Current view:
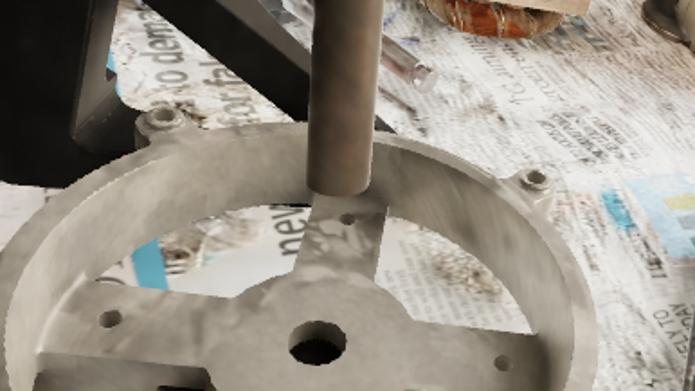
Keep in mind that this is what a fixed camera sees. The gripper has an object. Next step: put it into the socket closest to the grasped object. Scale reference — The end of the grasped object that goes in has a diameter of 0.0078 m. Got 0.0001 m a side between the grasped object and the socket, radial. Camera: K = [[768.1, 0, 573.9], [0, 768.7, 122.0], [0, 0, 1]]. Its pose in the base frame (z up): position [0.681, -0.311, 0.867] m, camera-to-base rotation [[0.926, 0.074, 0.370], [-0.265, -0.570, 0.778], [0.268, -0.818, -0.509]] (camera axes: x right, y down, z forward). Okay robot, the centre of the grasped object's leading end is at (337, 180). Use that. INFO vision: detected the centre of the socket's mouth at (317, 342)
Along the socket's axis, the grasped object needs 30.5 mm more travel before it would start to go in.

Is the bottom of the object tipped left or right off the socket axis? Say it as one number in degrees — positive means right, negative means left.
3.5
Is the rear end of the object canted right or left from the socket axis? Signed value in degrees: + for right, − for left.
-3.5
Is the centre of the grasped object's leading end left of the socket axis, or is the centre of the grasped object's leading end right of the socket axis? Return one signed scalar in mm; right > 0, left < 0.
-0.4
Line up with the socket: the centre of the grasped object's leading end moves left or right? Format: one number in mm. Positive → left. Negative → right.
-0.4
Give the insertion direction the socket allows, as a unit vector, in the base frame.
[0.00, 0.00, -1.00]
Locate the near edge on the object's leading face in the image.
(335, 197)
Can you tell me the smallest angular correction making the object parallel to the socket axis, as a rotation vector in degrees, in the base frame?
[8, 3, 0]
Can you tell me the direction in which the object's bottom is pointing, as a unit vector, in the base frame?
[0.05, -0.13, -0.99]
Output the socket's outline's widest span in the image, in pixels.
58
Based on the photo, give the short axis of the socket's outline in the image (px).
43
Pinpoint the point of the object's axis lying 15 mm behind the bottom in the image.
(345, 72)
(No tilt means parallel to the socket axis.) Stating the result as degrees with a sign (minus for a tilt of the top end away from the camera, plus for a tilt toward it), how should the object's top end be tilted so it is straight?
+7.3°
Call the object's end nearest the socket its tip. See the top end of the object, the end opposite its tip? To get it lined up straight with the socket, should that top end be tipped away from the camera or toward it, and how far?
Toward the camera, 7.3 degrees.
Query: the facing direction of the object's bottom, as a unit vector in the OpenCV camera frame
[-0.19, 0.89, 0.42]
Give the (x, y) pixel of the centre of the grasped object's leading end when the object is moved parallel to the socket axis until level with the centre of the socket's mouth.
(314, 342)
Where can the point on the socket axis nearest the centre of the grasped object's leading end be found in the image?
(340, 181)
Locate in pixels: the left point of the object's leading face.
(305, 178)
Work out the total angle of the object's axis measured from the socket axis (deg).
8.1
